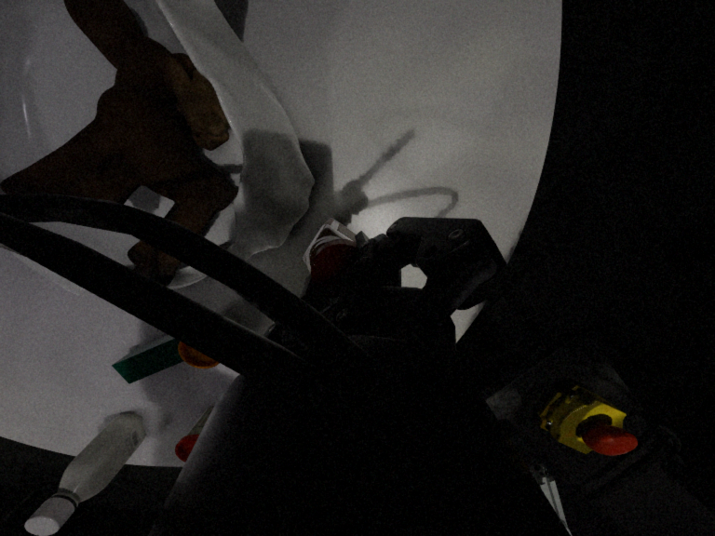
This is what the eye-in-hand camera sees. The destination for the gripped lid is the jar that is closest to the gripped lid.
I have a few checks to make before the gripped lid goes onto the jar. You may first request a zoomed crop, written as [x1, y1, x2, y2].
[270, 200, 380, 310]
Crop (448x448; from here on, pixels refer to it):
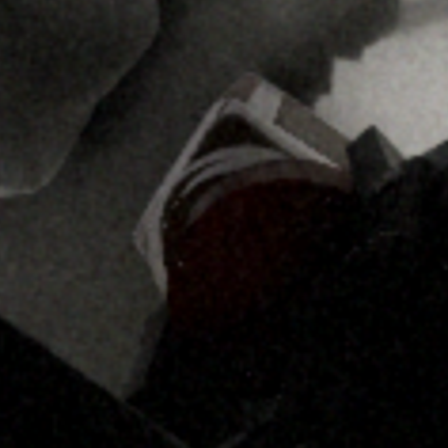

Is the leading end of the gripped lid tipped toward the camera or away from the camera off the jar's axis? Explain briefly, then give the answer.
If it were straight, the gripped lid would be seen about 17° from end-on
It's seen about 22° from end-on
Its rear end leans 22 - 17 = 5° away from the camera, so its leading end points toward the camera
Answer: toward

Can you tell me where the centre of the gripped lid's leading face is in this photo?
(290, 270)

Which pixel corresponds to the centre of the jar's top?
(242, 251)

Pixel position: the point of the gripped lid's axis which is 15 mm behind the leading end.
(289, 301)

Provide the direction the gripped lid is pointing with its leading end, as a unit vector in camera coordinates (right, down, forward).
[-0.05, -0.38, 0.92]

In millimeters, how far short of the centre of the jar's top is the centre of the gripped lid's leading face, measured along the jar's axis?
Unclear from this far: roughly 0 to 17 mm. A closer look would help.

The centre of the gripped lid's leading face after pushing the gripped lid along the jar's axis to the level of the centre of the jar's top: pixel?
(291, 254)

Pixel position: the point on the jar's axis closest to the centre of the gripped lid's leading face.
(238, 266)

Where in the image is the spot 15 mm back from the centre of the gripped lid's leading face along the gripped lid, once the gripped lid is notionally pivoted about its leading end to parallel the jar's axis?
(288, 294)

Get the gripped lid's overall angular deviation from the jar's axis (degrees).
5°
